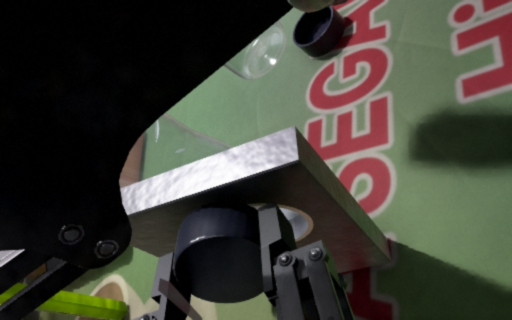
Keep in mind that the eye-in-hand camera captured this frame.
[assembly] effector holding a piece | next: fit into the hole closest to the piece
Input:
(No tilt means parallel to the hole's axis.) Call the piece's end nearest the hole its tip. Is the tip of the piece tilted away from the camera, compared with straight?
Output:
Yes
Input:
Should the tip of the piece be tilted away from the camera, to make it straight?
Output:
No
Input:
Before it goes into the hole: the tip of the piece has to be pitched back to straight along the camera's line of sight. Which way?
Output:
Toward the lens
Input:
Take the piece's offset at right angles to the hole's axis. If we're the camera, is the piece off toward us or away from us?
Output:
toward us
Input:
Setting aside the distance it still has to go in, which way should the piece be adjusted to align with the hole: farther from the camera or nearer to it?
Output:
Farther
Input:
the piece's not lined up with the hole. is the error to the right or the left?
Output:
to the left
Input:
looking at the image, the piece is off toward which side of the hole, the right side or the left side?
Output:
the left side
